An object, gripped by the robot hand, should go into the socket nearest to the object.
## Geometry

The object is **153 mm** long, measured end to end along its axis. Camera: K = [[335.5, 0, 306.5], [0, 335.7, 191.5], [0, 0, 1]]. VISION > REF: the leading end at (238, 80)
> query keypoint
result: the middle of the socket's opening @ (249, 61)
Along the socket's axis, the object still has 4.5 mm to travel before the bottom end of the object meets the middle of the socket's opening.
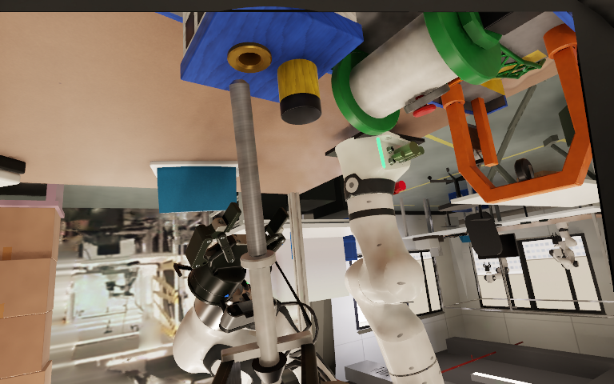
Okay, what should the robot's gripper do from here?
Tilt the object's tail end 3 degrees left and 20 degrees towards the camera, pivoting on its leading end. Shift the object 5 mm right and 6 mm towards the camera. Then guide it straight in.
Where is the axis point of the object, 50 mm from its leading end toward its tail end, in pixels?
(252, 203)
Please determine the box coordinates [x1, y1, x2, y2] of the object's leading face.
[229, 78, 248, 82]
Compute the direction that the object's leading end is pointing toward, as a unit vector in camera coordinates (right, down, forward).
[-0.09, -0.99, -0.13]
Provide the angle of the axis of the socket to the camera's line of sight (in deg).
55 degrees
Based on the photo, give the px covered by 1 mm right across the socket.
2.6
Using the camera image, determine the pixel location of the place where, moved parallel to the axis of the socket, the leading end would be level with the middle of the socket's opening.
(238, 70)
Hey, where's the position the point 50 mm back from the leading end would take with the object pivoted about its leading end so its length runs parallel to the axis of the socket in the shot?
(245, 203)
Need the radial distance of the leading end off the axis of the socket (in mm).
8 mm
